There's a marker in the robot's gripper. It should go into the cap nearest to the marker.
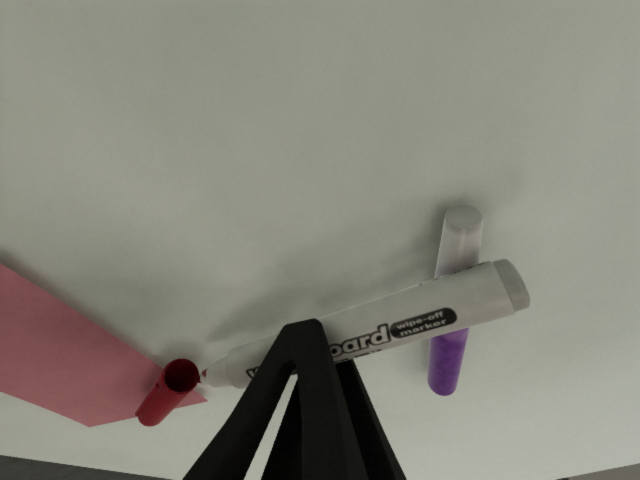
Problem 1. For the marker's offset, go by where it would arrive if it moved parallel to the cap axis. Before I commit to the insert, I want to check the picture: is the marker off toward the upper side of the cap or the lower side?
It's off toward the lower side in the picture.
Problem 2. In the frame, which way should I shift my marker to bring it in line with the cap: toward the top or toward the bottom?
top
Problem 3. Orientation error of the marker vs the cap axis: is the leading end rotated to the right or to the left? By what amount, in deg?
left, 24°
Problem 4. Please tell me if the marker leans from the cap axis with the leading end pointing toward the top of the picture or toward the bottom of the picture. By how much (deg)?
up, 2°
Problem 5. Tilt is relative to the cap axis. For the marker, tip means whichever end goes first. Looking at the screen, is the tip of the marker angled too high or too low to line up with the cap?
Too high
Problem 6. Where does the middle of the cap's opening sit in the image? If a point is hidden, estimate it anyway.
(181, 375)
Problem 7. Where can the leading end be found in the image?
(194, 380)
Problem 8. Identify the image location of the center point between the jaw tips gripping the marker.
(315, 332)
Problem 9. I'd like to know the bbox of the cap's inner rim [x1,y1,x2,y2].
[164, 360, 197, 391]
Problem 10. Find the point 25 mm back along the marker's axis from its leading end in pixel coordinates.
(239, 367)
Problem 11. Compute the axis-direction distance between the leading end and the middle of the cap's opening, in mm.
4 mm
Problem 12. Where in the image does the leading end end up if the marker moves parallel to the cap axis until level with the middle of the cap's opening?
(191, 384)
